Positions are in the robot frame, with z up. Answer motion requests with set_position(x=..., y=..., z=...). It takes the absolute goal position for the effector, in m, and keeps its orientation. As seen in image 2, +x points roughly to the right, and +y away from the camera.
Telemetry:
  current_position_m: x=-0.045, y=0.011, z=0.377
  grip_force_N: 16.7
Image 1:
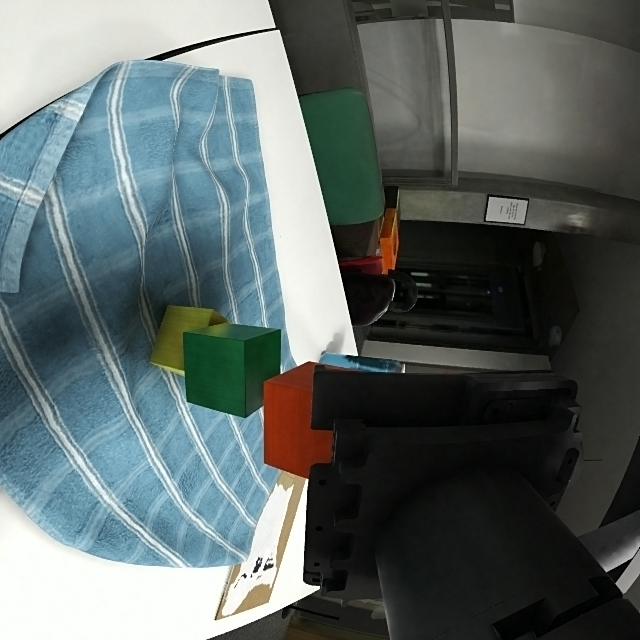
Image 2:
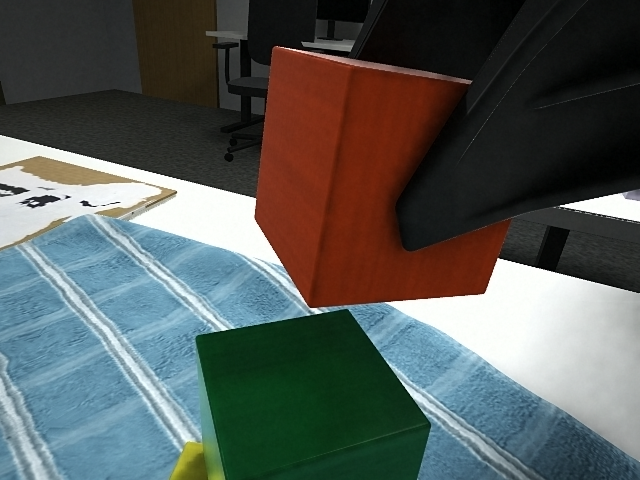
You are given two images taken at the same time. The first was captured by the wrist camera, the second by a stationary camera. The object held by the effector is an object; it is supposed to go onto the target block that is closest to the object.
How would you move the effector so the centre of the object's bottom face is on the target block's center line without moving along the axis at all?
set_position(x=-0.058, y=-0.011, z=0.377)
